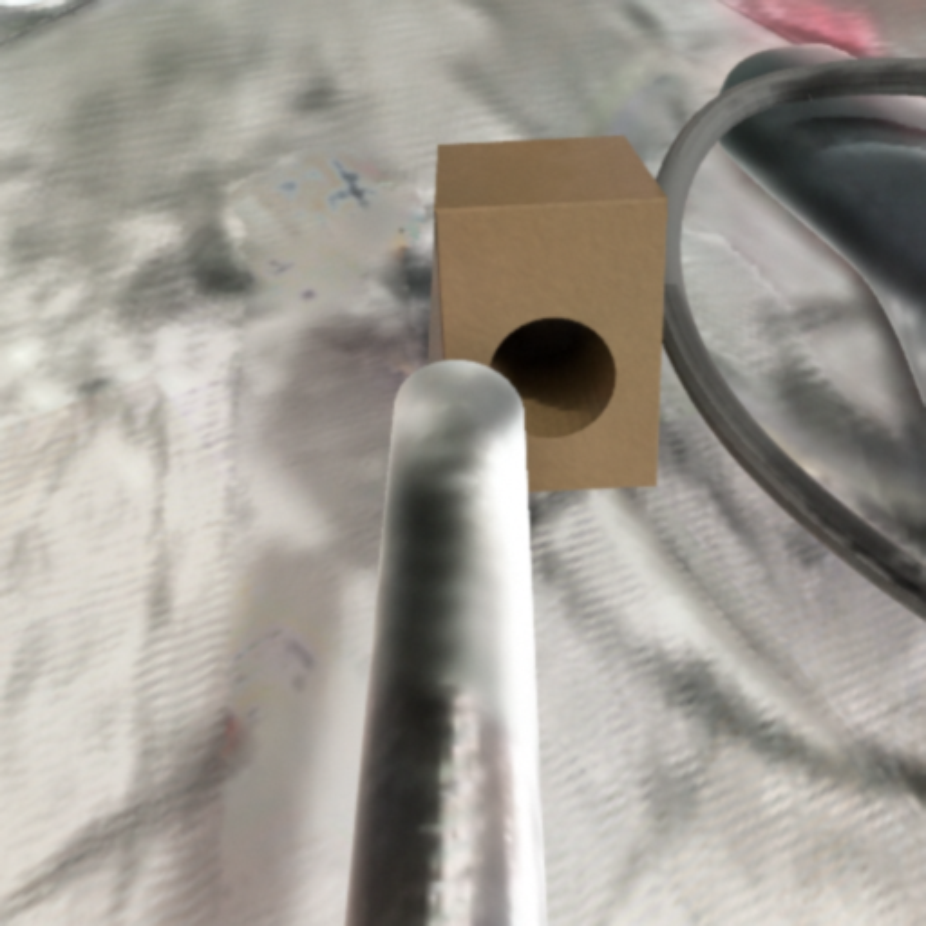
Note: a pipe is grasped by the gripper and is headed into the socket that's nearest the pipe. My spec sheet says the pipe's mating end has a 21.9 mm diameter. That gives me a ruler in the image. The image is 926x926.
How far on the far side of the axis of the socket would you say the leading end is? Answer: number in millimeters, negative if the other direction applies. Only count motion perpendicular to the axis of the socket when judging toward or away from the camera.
-2.4
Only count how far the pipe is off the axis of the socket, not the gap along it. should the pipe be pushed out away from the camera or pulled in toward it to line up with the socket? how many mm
pushed out away from the camera, 2.4 mm
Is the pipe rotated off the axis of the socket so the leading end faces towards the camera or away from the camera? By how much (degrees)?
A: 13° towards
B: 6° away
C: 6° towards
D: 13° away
A
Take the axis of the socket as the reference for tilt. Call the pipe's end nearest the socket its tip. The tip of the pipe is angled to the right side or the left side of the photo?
It is angled to the right side.
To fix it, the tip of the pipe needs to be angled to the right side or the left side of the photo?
It needs to be angled to the left side.
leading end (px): (459, 410)
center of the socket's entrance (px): (551, 379)
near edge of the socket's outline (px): (546, 317)
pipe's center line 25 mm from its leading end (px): (456, 513)
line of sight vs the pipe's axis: 38°
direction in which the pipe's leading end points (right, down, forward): [0.01, -0.66, 0.76]
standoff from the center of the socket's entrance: 14.2 mm
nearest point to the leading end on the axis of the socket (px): (558, 412)
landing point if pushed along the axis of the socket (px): (458, 377)
